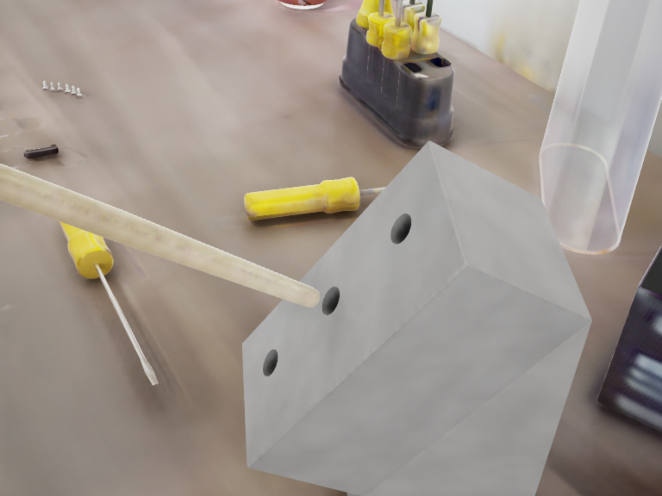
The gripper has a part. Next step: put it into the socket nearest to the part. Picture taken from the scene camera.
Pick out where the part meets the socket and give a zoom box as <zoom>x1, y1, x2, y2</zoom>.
<zoom>220, 210, 380, 370</zoom>
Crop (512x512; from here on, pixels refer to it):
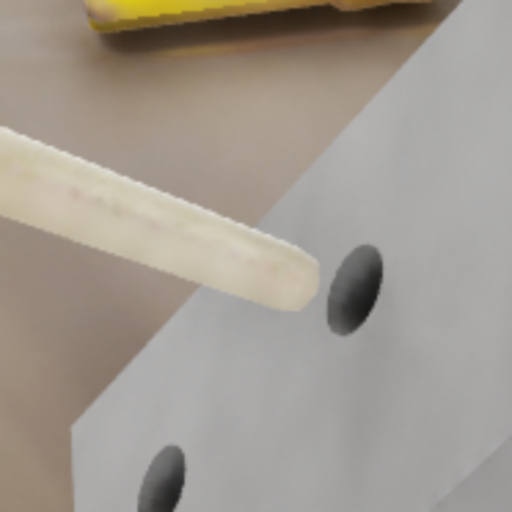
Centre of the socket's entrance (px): (354,289)
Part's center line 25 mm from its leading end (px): (51,189)
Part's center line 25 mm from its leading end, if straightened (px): (52,190)
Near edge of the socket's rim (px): (377,298)
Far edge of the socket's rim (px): (332,281)
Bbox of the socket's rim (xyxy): [326, 243, 382, 336]
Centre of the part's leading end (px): (311,287)
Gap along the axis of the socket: 6.4 mm
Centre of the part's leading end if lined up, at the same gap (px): (293,266)
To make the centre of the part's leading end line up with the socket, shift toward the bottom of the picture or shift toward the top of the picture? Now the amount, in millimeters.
Up, 1.1 mm
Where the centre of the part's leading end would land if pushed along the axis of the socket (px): (373,310)
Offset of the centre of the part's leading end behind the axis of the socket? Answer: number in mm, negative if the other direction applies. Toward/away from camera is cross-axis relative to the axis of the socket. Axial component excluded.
-4.3
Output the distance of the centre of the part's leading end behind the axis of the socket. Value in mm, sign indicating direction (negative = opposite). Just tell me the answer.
-4.3
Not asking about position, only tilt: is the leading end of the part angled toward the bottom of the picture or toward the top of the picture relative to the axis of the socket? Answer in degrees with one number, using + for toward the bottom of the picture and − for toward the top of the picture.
0
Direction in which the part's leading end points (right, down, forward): [0.82, 0.34, 0.46]
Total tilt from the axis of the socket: 0°
